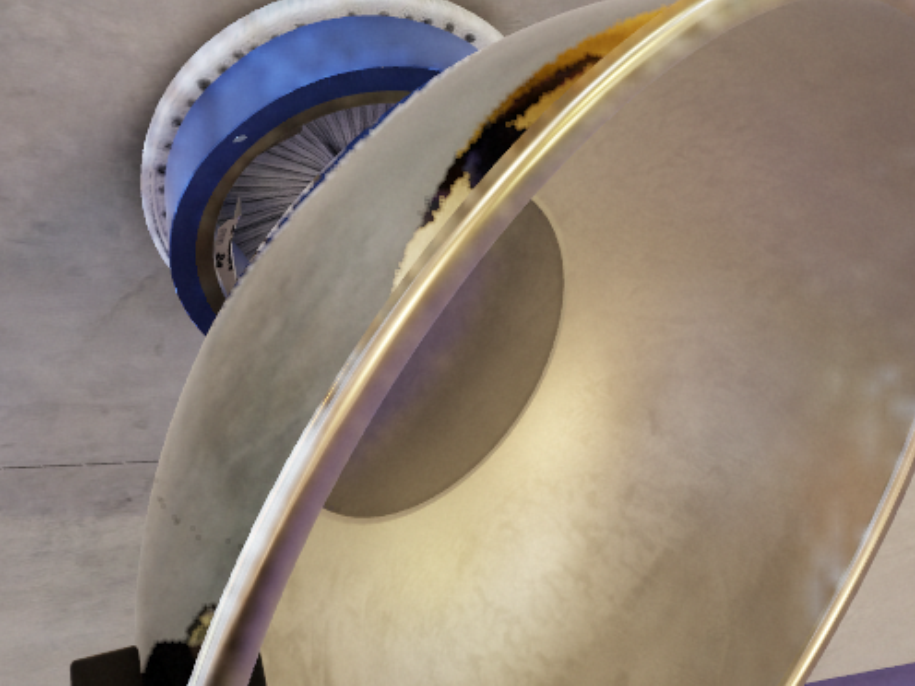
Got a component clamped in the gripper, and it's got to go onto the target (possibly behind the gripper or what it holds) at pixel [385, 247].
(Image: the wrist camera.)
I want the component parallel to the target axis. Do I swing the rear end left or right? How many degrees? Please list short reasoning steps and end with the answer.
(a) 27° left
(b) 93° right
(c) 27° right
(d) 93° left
Leading end at (435, 352)
50 mm back along its center line: (607, 465)
If it were straight, that would be at (503, 541)
The difference has a component of 124.0 px right
At about 5.45 px/mm, that's 124.0 / 5.45 = 22.8 mm
Its rear end leans asin(22.8 / 50) = 27° that way, so its leading end points left
Final answer: a
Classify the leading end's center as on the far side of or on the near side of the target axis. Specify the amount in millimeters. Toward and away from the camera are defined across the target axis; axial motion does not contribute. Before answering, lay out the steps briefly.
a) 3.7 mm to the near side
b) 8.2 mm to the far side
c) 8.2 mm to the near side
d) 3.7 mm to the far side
Leading end at (435, 352), target at (385, 247)
Gap along the axis ≈ 29.8 mm
Pushed straight on, it lands at (405, 268)
Its miss has a component of 26.2 px to the far side
Scale that way ≈ 3.2 px/mm
Offset = 26.2 / 3.2 = 8.2 mm
Final answer: b
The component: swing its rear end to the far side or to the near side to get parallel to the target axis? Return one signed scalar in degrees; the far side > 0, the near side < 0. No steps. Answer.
3
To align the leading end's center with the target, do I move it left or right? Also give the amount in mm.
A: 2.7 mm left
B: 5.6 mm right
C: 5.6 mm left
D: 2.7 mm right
A
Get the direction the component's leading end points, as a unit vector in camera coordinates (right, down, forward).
[-0.71, -0.35, 0.61]
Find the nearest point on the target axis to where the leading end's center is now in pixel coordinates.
(414, 331)
